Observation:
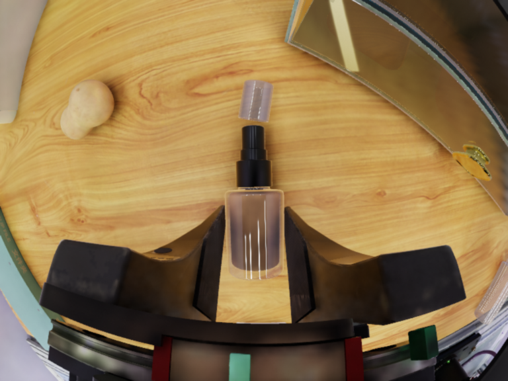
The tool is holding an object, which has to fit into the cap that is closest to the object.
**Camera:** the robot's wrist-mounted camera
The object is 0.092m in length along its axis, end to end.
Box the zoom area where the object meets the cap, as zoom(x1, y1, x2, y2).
zoom(180, 90, 310, 220)
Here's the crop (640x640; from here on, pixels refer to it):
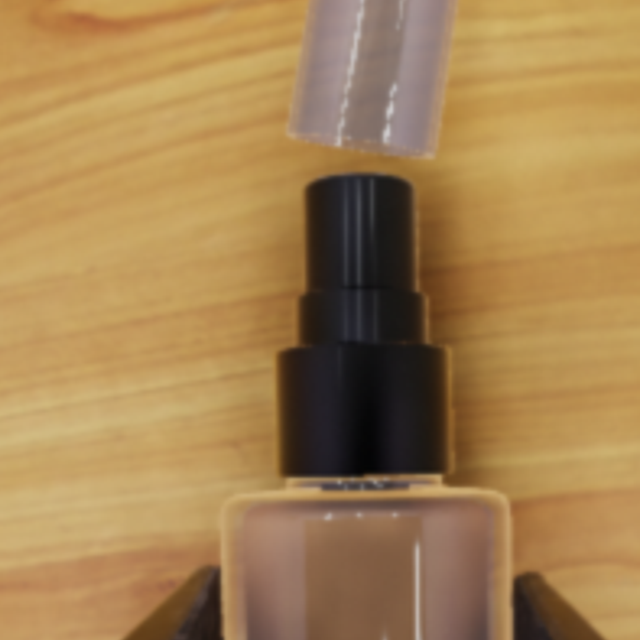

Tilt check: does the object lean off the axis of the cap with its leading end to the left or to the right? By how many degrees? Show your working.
Leading end at [359, 185]
50 mm back along its center line: [366, 573]
If it were straight, that would be at [304, 554]
The difference has a component of 62.0 px to the right
At about 7.58 px/mm, that's 62.0 / 7.58 = 8.2 mm
Its rear end leans asin(8.2 / 50) = 9° that way, so its leading end points to the left
=> 9° left

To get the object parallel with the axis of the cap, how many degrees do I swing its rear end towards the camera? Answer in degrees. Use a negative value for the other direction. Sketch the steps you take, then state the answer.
If it were straight, the object would be seen about 88° from end-on
It's seen about 76° from end-on
Its rear end leans 88 - 76 = 12° nearer to the camera, so its leading end points further from the camera
=> -12

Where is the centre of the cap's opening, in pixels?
[360, 145]

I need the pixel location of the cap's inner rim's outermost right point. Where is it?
[428, 156]

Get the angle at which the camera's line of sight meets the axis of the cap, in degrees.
86

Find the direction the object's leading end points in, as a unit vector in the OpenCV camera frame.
[-0.02, -1.00, -0.03]

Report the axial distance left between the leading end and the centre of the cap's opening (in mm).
5.1

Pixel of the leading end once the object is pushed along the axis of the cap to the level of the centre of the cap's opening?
[365, 146]
